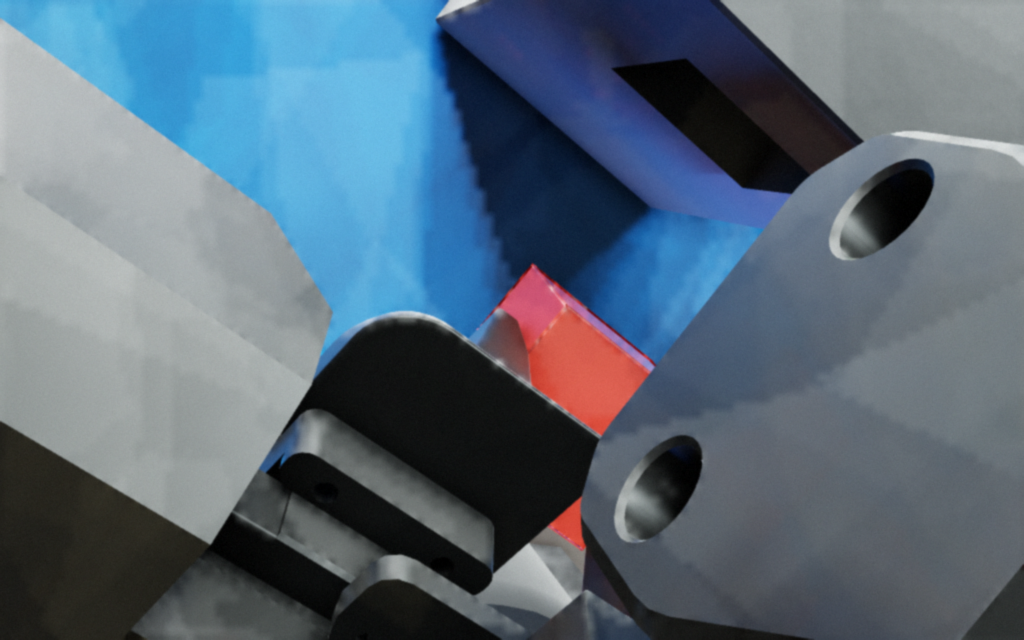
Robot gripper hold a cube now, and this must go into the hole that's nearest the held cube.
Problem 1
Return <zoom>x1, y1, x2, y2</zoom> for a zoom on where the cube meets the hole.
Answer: <zoom>410, 0, 960, 550</zoom>
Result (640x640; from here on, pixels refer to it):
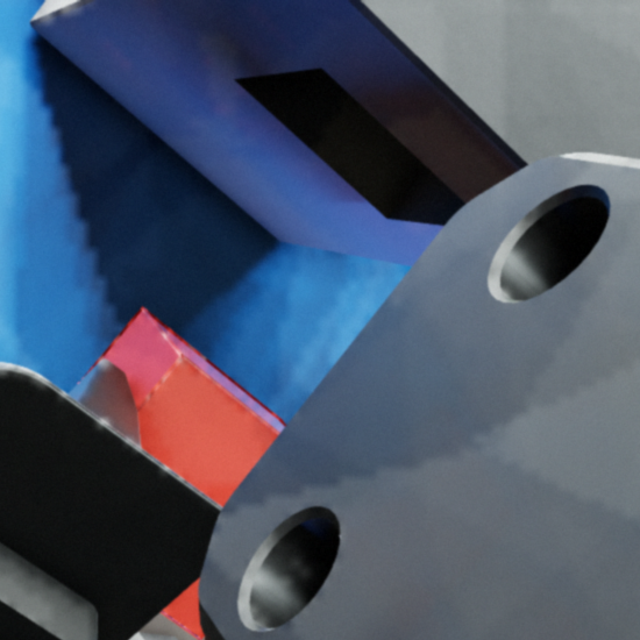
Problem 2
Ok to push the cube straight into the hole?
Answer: Not yet. Tilt the cube's back end 4° right and 7° toward the camera, pivoting on its leading end. Shift the cube 6.4 mm left and 21.1 mm toward the camera. Then slide it straight in.
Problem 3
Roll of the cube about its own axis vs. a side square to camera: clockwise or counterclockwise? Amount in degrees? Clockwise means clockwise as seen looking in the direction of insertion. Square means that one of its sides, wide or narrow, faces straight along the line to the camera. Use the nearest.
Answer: 23° clockwise
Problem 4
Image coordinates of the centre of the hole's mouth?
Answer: (358, 151)
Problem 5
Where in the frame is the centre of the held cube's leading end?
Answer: (237, 390)
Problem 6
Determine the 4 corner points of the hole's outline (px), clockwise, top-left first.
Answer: (233, 79), (321, 68), (496, 232), (387, 218)
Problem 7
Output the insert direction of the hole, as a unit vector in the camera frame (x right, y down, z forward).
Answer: [0.60, -0.80, 0.03]
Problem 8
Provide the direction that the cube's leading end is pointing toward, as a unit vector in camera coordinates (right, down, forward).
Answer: [0.64, -0.76, -0.11]
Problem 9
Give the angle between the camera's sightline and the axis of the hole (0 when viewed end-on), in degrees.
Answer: 74
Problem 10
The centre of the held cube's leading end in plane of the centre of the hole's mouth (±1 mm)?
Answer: No
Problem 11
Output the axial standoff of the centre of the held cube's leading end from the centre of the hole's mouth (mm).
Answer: 32.5
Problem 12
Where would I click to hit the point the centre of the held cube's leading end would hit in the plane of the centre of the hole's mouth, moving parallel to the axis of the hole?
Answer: (371, 211)
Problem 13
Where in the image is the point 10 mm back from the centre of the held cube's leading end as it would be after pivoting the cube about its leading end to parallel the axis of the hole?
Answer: (195, 445)
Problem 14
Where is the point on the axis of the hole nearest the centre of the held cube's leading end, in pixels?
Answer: (206, 352)
